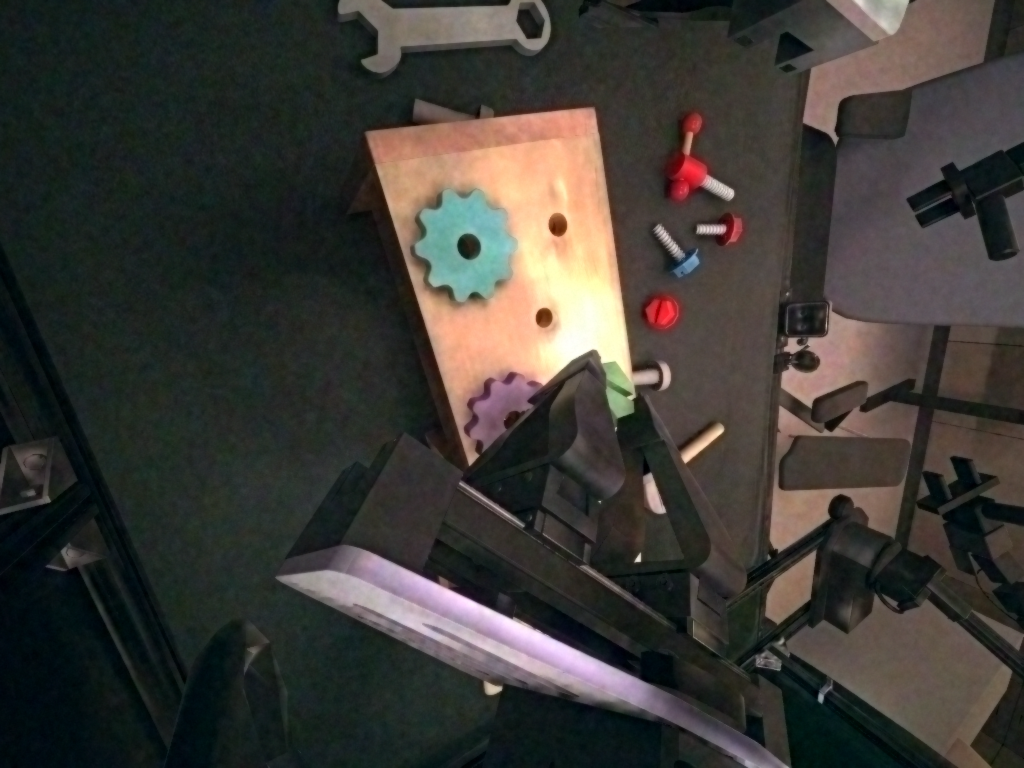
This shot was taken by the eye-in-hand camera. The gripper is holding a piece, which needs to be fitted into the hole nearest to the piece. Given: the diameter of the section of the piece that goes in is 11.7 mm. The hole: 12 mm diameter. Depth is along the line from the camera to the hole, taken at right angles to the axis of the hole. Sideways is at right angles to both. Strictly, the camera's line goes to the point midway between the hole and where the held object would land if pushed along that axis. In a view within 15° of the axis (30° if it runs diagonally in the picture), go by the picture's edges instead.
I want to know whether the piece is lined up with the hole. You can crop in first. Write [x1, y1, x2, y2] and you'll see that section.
[480, 360, 580, 460]
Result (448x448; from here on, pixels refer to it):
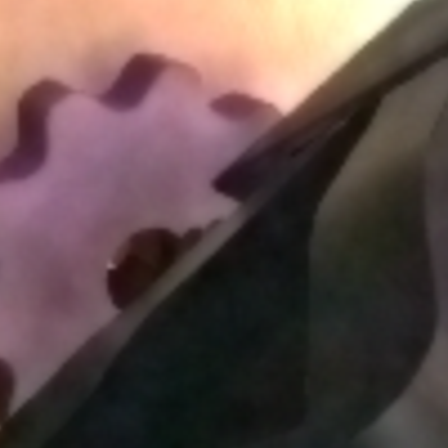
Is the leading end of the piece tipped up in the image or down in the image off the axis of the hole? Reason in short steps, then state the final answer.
Leading end at [202, 271]
10 mm back along its center line: [260, 250]
If it were straight, that would be at [245, 296]
The difference has a component of 47.6 px up in the image
At about 8.77 px/mm, that's 47.6 / 8.77 = 5.4 mm
Its rear end leans asin(5.4 / 10) = 33° that way, so its leading end points down in the image
Answer: Down
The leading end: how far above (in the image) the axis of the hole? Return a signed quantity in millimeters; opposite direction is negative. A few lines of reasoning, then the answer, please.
Leading end at [202, 271], hole at [150, 274]
Gap along the axis ≈ 12.3 mm
Pushed straight in, it lands at [154, 244]
Its miss has a component of 28.1 px up in the image
Scale that way ≈ 8.03 px/mm
Offset = 28.1 / 8.03 = 3.5 mm
Answer: 3.5
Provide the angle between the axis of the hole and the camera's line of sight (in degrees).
33°
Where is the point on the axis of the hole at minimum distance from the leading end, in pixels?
[198, 303]
